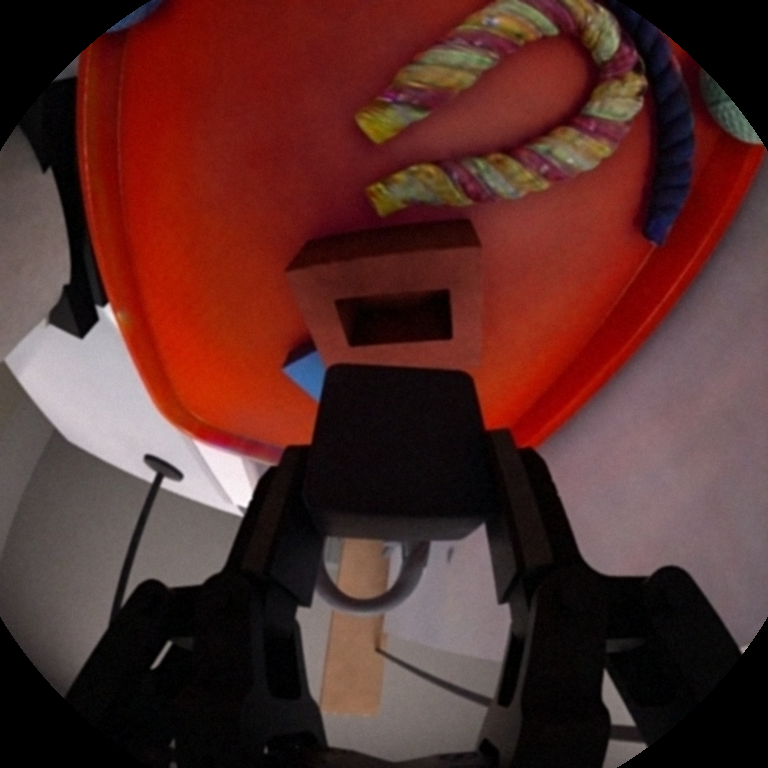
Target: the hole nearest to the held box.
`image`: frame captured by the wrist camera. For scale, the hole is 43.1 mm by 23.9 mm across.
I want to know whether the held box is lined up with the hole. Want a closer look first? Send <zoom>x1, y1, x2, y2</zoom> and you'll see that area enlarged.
<zoom>180, 250, 590, 660</zoom>
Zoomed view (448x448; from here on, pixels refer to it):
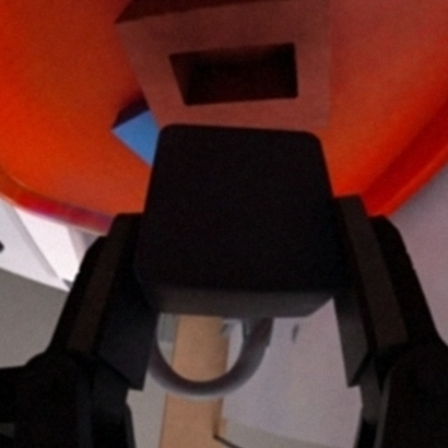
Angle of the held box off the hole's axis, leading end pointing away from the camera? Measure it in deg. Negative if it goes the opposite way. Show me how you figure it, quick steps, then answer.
Leading end at (237, 153)
30 mm back along its center line: (238, 252)
If it were straight, that would be at (227, 252)
The difference has a component of 1.1 px nearer to the camera
At about 1.74 px/mm, that's 1.1 / 1.74 = 0.6 mm
Its rear end leans asin(0.6 / 30) = 1° that way, so its leading end points further from the camera
So: 1
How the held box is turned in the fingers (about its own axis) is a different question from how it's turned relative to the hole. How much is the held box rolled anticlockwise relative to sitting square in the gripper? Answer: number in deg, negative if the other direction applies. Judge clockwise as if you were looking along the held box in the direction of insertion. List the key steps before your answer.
Across its leading end, its midline runs from (165, 149) to (306, 157)
Square in the fingers, that would run from (168, 160) to (308, 146)
So it's rolled about 14° clockwise
So: -14
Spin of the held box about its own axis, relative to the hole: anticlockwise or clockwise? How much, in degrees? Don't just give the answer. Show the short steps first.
Across its leading end, its midline runs from (165, 149) to (306, 157)
Matched to the hole, that would run from (168, 161) to (308, 145)
So it's rolled about 15° clockwise
So: 15° clockwise
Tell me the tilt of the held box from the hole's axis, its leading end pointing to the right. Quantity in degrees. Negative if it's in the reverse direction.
-5
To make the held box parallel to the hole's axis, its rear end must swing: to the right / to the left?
left
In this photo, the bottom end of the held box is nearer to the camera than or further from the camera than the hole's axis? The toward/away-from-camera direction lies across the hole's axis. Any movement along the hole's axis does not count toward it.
further
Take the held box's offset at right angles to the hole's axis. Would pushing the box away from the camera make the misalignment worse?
Yes
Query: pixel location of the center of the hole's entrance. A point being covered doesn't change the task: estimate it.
(235, 76)
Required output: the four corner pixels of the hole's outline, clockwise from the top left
(167, 54), (295, 41), (298, 97), (184, 106)
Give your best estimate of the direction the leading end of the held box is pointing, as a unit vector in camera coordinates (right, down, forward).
[0.01, -0.74, 0.68]
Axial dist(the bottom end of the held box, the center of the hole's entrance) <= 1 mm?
no
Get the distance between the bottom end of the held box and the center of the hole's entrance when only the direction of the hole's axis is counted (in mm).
33.7
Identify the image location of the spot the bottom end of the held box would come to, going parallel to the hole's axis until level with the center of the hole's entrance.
(243, 81)
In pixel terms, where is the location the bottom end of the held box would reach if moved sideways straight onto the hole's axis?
(226, 148)
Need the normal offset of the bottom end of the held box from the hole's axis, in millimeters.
3.6
